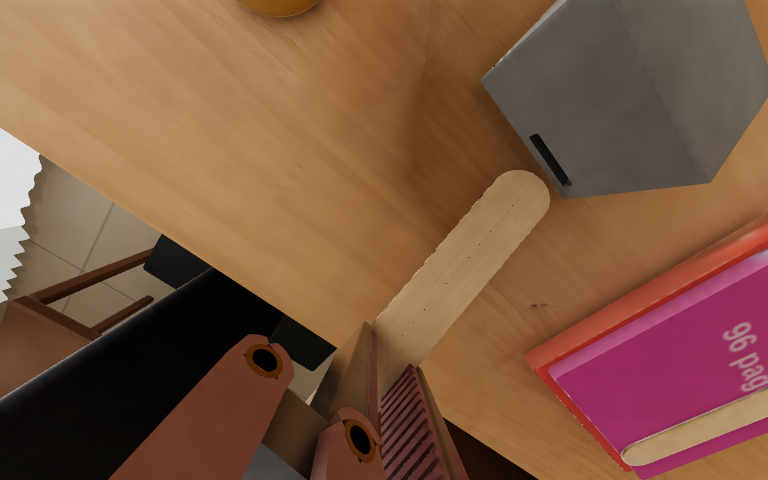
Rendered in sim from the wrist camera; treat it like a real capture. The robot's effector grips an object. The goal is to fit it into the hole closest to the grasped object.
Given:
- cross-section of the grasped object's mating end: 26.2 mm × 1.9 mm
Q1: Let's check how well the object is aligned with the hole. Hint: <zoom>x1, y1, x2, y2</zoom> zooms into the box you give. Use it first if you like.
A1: <zoom>360, 60, 680, 380</zoom>
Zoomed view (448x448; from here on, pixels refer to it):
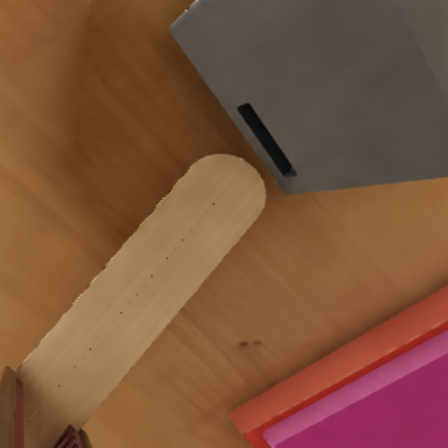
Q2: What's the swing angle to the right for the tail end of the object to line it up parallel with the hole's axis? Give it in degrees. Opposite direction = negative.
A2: 0.8
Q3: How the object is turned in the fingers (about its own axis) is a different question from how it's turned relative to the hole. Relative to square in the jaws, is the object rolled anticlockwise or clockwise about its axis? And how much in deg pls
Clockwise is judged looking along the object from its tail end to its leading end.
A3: 10.3° anticlockwise
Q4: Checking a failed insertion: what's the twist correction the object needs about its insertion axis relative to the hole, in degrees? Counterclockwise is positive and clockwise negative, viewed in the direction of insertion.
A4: -22.2°
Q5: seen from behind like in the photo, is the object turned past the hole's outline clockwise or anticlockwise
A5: anticlockwise
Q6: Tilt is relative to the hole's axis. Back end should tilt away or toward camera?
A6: toward
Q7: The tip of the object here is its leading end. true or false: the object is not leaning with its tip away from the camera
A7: true
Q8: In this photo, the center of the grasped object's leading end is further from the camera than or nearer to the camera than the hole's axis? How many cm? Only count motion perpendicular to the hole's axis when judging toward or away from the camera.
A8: 0.8 cm further
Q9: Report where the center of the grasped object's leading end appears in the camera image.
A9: [247, 163]
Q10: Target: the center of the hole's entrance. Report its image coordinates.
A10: [267, 142]
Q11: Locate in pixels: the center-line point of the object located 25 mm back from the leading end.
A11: [197, 221]
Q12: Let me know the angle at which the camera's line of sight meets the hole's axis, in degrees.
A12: 46.7
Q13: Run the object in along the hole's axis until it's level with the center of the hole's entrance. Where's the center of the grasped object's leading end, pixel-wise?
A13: [253, 156]
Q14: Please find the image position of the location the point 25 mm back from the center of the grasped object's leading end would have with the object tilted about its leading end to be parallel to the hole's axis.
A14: [201, 218]
